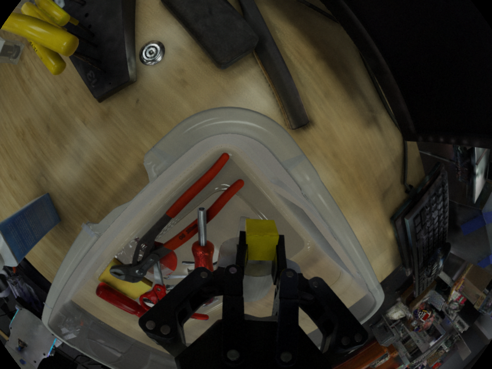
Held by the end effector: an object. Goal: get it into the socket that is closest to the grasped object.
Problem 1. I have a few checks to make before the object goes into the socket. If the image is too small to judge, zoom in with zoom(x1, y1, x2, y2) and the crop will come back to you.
zoom(210, 200, 310, 300)
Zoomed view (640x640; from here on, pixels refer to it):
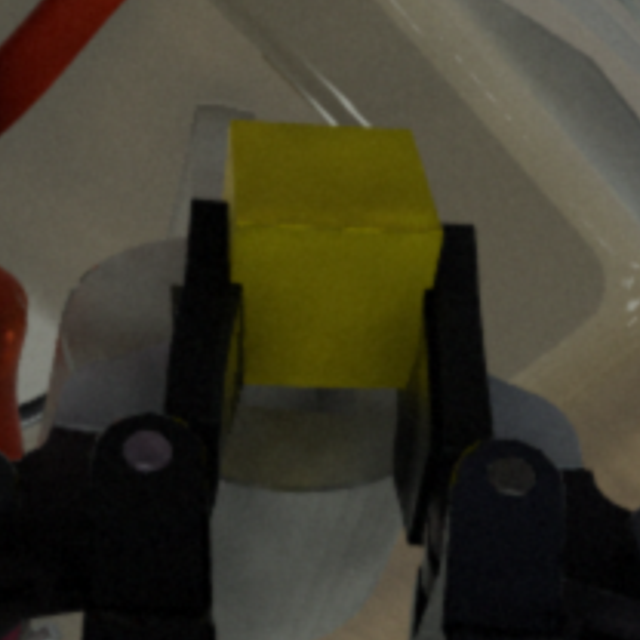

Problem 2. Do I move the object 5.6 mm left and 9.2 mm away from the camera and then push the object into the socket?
No. Swing the object's rear end 6.9° right and 2.4° away from the camera, pivoting on its leading end. Turn it 2.2° counterclockwise, as seen from its rear end. Then make that move, and slide it straight in.

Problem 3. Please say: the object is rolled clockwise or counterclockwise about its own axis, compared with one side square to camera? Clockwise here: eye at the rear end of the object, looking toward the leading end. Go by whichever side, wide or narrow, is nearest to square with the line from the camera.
Counterclockwise
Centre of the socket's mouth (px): (260, 348)
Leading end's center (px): (308, 327)
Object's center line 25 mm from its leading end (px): (331, 173)
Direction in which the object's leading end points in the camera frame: [-0.09, 0.94, 0.33]
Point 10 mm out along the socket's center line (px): (276, 295)

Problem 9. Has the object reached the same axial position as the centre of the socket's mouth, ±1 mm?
No
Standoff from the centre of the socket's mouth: 12.7 mm
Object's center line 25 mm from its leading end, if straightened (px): (355, 174)
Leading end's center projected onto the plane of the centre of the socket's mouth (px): (286, 396)
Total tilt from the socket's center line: 7.3°
